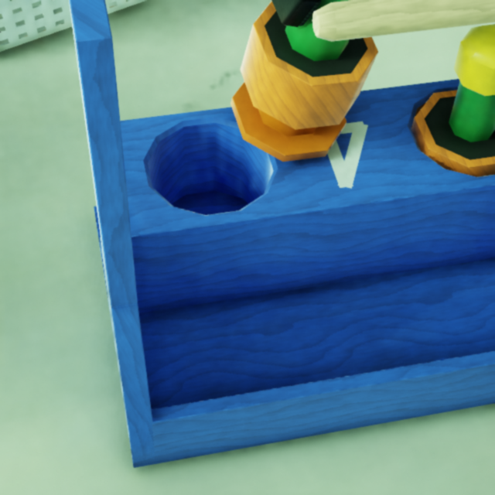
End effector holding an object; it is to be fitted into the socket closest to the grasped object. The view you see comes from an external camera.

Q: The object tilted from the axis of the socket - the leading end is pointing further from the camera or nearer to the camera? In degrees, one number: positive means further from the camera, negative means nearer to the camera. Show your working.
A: Leading end at [287, 116]
30 mm back along its center line: [307, 61]
If it were straight, that would be at [293, 53]
The difference has a component of 6.2 px nearer to the camera
At about 1.93 px/mm, that's 6.2 / 1.93 = 3.2 mm
Its top leans asin(3.2 / 30) = 6° that way, so its leading end points further from the camera
=> 6
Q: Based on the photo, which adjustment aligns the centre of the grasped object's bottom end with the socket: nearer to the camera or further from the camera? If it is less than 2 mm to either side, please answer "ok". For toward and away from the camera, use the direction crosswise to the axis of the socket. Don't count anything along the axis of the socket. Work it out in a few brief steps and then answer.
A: Leading end at [287, 116], socket at [210, 164]
Gap along the axis ≈ 5.3 mm
Pushed straight in, it lands at [286, 126]
Its miss has a component of 41.6 px further from the camera
Scale that way ≈ 1.96 px/mm
Offset = 41.6 / 1.96 = 21.2 mm
=> Nearer
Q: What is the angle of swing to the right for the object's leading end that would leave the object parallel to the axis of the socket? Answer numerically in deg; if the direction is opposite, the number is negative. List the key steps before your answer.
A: Leading end at [287, 116]
30 mm back along its center line: [307, 61]
If it were straight, that would be at [293, 53]
The difference has a component of 14.6 px to the right
At about 2.9 px/mm, that's 14.6 / 2.9 = 5.0 mm
Its top leans asin(5.0 / 30) = 10° that way, so its leading end points to the left
=> 10
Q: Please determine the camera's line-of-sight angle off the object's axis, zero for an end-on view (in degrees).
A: 41
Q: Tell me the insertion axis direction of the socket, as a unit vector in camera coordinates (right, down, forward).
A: [-0.03, 0.62, 0.78]
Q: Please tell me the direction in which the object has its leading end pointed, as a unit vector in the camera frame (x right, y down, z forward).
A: [-0.20, 0.51, 0.84]
